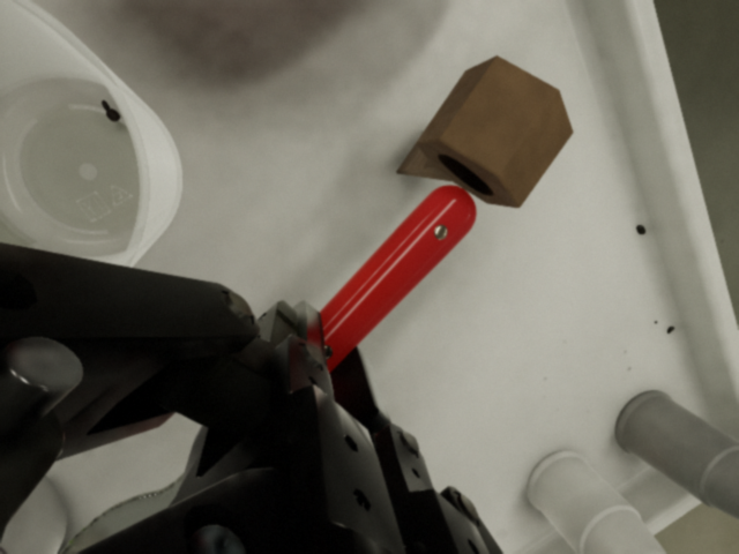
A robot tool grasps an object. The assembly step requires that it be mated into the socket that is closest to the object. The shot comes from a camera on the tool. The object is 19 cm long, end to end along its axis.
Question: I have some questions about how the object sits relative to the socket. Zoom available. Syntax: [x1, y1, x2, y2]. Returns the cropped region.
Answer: [290, 130, 530, 370]
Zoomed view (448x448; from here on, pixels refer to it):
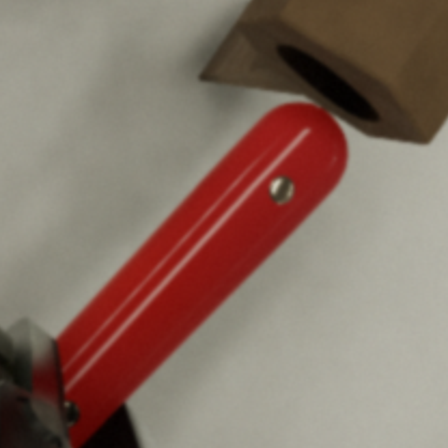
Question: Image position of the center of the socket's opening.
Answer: (328, 84)
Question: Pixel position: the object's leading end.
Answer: (331, 119)
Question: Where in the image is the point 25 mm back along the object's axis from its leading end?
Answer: (231, 223)
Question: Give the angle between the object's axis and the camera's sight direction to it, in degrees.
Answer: 66
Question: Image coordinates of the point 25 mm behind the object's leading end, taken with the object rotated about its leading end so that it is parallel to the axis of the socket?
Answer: (246, 240)
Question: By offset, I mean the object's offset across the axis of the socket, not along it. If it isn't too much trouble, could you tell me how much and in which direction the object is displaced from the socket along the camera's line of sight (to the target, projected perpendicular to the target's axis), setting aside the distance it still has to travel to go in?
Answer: 4.9 mm away from the camera
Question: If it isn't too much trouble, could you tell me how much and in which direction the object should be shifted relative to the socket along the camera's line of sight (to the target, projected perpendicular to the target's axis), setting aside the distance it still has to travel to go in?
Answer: 4.9 mm toward the camera
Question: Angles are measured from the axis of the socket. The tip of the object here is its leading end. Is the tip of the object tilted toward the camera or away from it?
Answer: away
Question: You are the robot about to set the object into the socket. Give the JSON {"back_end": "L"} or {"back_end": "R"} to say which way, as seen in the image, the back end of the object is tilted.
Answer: {"back_end": "L"}
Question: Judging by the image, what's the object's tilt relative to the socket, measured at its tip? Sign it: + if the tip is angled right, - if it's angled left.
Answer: 9°
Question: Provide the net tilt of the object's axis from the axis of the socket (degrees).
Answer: 14
